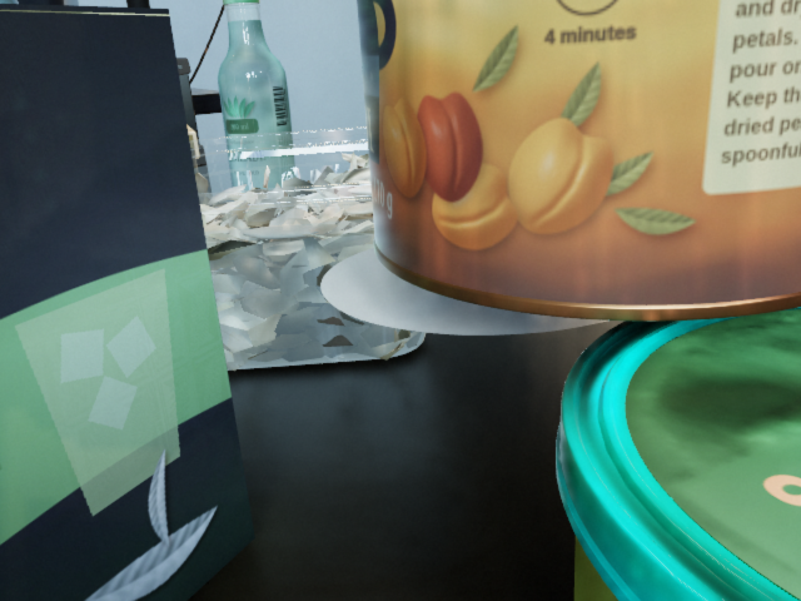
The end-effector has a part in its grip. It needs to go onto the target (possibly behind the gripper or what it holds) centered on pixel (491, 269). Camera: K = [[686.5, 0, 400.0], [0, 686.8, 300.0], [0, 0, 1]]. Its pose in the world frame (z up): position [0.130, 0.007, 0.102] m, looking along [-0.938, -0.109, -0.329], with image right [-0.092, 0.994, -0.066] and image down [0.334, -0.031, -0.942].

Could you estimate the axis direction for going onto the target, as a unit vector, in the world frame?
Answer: [0.00, 0.00, -1.00]
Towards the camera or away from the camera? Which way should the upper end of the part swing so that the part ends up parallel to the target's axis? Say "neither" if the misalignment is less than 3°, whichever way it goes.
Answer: neither
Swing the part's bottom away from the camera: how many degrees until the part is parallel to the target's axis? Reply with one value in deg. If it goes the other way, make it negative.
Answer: -1
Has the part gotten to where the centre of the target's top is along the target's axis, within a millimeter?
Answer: No
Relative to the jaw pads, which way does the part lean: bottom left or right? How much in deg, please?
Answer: Right, 1°
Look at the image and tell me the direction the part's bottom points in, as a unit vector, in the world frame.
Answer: [-0.02, -0.01, -1.00]
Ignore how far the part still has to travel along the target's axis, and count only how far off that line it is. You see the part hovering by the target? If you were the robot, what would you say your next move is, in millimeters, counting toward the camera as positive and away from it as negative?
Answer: -11.5 mm
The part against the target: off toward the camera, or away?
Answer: toward the camera
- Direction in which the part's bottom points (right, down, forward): [0.06, 0.94, 0.35]
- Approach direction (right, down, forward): [0.07, 0.94, 0.33]
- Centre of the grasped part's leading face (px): (605, 233)
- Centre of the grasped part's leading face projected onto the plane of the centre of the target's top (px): (603, 286)
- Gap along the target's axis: 10.2 mm
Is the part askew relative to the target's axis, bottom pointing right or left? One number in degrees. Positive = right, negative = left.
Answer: 0
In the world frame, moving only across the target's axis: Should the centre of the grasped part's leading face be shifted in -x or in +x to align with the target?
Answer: -x
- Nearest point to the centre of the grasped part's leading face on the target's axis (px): (490, 221)
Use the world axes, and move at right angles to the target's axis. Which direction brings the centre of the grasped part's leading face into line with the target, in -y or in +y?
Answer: -y
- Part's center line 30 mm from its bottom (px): (613, 60)
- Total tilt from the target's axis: 1°
